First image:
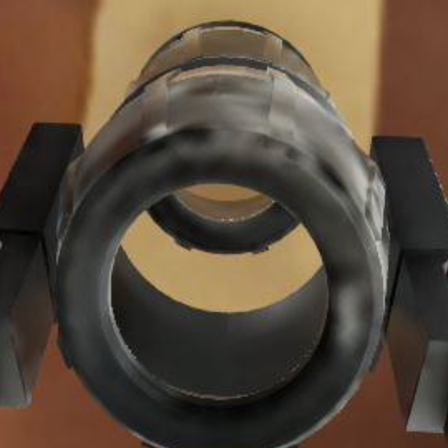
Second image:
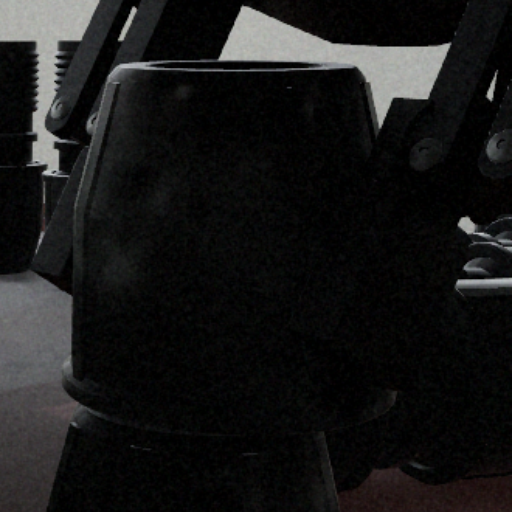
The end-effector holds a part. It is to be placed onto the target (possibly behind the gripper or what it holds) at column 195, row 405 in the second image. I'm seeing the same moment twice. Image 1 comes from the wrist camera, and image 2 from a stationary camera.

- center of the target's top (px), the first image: (227, 157)
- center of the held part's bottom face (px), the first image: (225, 193)
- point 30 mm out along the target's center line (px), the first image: (227, 206)
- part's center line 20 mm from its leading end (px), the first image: (223, 227)
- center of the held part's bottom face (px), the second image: (224, 387)
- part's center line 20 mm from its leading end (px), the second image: (228, 250)
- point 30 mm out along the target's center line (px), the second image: (202, 195)
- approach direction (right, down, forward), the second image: [0.00, 0.99, 0.15]
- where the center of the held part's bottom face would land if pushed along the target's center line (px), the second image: (224, 400)
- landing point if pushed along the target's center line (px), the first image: (225, 190)
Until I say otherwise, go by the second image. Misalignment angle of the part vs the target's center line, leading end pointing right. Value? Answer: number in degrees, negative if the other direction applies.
0.3
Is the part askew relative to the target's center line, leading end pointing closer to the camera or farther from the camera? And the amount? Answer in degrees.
1.9° farther
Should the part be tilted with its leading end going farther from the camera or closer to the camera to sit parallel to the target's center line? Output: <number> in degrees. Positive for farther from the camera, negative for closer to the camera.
-1.9
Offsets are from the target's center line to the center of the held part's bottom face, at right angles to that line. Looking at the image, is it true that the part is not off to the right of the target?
No
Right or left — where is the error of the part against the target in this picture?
Right
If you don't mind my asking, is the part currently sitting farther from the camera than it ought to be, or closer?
farther
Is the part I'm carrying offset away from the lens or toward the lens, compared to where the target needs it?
It's offset away from the lens.
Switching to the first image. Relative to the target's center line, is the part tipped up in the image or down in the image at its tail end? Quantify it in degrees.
1.6° up
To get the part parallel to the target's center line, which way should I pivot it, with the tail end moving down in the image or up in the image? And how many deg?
1.6° down
